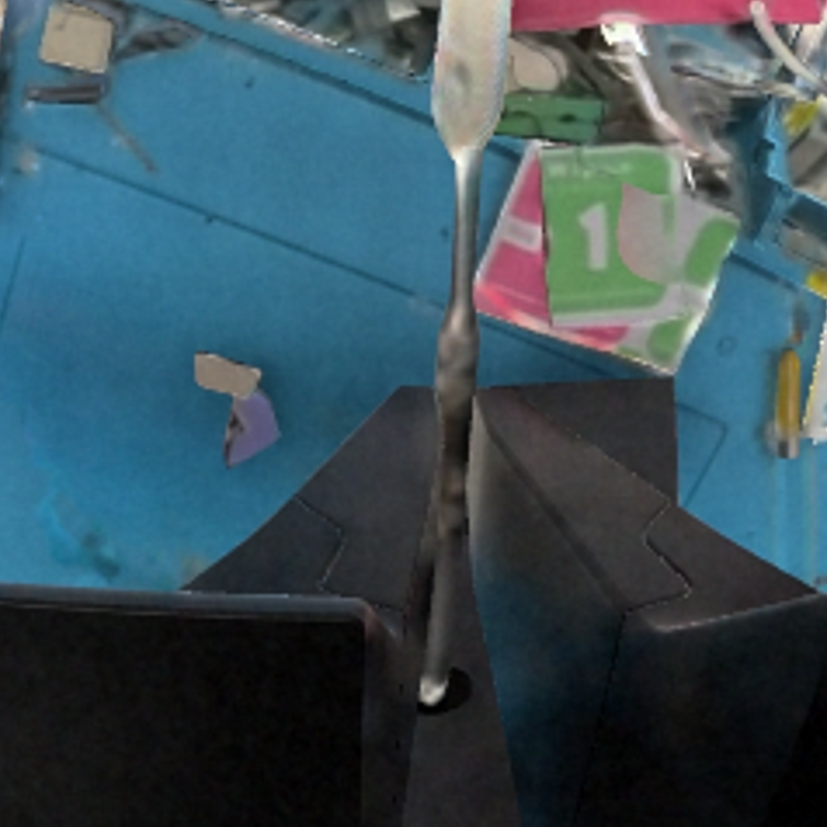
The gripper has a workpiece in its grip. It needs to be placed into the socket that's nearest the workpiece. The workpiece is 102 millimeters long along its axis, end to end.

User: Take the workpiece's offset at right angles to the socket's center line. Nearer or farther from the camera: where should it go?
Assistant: farther
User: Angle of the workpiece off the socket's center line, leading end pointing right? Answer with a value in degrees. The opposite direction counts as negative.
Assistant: -10.7
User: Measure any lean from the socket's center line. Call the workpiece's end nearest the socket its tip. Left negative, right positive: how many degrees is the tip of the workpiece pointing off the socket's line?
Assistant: -10.7°
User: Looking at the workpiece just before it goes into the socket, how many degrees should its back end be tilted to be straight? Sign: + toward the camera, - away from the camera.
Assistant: -6.3°
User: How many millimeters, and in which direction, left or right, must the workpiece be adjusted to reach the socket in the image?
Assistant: 0.9 mm, right
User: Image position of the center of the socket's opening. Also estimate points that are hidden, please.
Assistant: (435, 689)
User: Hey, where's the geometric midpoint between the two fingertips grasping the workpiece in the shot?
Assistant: (442, 432)
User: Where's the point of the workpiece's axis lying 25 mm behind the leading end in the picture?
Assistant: (443, 544)
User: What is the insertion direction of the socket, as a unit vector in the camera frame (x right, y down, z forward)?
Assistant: [0.17, 0.92, 0.35]
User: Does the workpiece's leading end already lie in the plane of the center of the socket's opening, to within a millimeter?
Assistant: yes
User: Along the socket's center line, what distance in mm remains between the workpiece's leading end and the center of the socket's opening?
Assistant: 1.0 mm
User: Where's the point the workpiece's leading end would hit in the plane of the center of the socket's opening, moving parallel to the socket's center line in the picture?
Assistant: (430, 700)
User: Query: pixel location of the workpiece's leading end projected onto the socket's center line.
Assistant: (434, 684)
